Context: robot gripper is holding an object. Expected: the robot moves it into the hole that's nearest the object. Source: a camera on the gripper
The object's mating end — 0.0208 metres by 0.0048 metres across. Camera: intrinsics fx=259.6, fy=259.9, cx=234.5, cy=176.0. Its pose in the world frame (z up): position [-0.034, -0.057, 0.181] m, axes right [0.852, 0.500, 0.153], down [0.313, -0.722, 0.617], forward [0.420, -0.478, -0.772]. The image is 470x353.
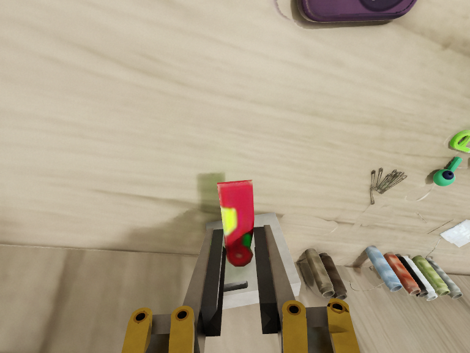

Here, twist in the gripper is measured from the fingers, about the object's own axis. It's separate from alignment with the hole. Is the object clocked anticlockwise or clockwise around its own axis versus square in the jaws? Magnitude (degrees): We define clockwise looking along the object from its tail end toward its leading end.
Anticlockwise, 6 degrees
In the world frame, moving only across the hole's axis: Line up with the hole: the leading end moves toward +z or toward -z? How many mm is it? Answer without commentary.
+z, 2.6 mm
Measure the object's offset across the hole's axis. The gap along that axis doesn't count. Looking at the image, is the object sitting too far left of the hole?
No
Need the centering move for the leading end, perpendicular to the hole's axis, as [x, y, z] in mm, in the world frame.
[-5.4, -3.6, 2.6]
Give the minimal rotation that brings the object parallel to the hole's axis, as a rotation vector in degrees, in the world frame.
[12, 8, 2]
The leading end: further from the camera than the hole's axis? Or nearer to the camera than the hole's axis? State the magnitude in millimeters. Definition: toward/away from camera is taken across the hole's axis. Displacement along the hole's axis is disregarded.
Further, 3.0 mm
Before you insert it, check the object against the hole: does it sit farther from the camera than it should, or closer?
Farther
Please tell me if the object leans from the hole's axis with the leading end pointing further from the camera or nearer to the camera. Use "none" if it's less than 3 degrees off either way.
Nearer
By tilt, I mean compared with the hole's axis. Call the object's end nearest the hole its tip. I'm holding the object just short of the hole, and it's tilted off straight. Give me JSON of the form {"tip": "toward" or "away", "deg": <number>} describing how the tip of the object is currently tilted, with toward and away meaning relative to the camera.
{"tip": "toward", "deg": 15}
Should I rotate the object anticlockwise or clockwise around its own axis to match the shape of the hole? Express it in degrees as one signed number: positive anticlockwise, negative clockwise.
2
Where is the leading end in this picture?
(240, 265)
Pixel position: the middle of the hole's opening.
(234, 286)
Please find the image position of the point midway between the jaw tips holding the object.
(239, 240)
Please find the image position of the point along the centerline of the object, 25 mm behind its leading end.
(238, 239)
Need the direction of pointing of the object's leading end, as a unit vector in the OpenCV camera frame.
[0.07, 0.91, 0.41]
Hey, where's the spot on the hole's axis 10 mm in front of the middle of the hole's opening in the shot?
(233, 279)
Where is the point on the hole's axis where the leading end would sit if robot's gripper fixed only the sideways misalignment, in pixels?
(232, 270)
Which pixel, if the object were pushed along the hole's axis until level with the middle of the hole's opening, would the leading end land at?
(241, 281)
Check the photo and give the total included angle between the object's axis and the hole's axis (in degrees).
15 degrees
